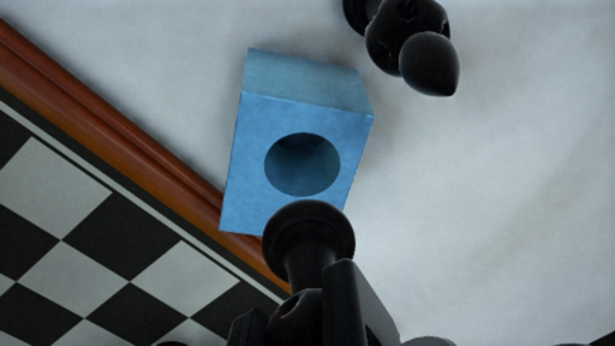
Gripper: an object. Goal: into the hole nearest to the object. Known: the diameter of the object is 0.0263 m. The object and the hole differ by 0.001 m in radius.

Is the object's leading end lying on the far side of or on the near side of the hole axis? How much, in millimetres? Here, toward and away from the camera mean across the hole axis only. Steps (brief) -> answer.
Leading end at (308, 238), hole at (302, 166)
Gap along the axis ≈ 44.5 mm
Pushed straight in, it lands at (302, 155)
Its miss has a component of 10.1 px to the near side
Scale that way ≈ 2.3 px/mm
Offset = 10.1 / 2.3 = 4.4 mm
=> 4.4 mm to the near side

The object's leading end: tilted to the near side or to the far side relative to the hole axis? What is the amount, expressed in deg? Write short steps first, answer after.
If it were straight, the object would be seen about 42° from end-on
It's seen about 31° from end-on
Its rear end leans 42 - 31 = 11° to the near side, so its leading end points to the far side
=> 11 deg to the far side

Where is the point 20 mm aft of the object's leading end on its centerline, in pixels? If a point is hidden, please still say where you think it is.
(311, 280)

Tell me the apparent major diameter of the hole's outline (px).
77

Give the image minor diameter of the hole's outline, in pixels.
64

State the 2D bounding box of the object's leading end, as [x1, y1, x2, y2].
[262, 197, 353, 276]

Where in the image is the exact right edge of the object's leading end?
(353, 235)

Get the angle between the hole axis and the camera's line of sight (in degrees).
33

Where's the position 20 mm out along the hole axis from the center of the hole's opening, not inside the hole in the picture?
(304, 198)

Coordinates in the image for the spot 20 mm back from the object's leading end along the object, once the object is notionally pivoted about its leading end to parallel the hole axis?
(312, 292)
